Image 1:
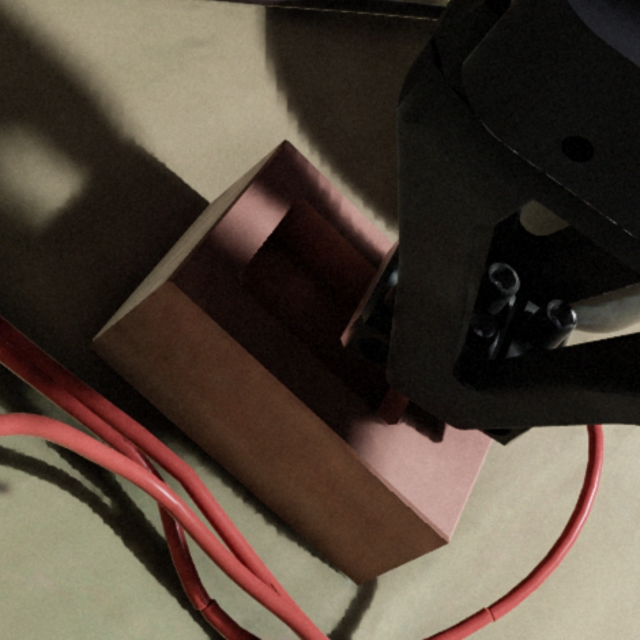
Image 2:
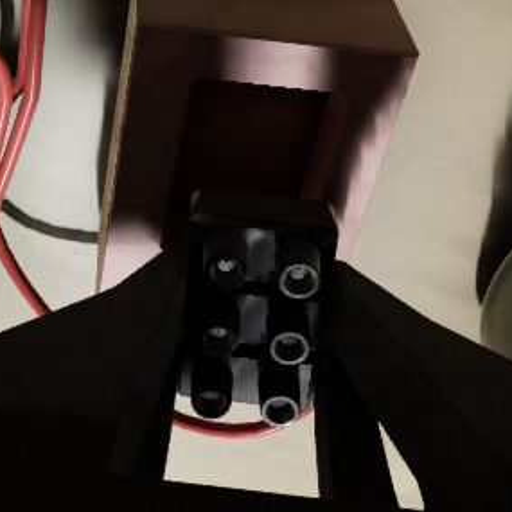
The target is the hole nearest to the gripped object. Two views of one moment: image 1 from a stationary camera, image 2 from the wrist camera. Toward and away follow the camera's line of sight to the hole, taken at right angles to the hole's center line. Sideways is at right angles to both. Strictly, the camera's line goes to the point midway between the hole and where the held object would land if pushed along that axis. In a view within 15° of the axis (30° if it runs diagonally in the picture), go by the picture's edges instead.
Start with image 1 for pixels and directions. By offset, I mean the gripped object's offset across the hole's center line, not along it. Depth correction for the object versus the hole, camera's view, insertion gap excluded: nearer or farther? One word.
nearer
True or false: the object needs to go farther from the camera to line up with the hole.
False
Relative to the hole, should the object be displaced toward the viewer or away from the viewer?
Toward the viewer
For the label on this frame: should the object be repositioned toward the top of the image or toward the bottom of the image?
Top
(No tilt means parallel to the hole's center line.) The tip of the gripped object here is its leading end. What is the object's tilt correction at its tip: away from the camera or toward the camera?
The tip needs 11° toward the camera.
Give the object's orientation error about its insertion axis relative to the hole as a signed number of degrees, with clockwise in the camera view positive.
-4°
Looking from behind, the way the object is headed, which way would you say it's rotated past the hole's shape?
Counterclockwise.
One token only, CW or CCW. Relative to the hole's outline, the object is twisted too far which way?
CCW
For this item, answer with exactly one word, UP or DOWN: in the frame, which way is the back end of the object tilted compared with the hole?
UP
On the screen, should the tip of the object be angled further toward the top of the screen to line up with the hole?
Yes
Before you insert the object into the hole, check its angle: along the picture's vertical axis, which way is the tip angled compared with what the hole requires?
Down
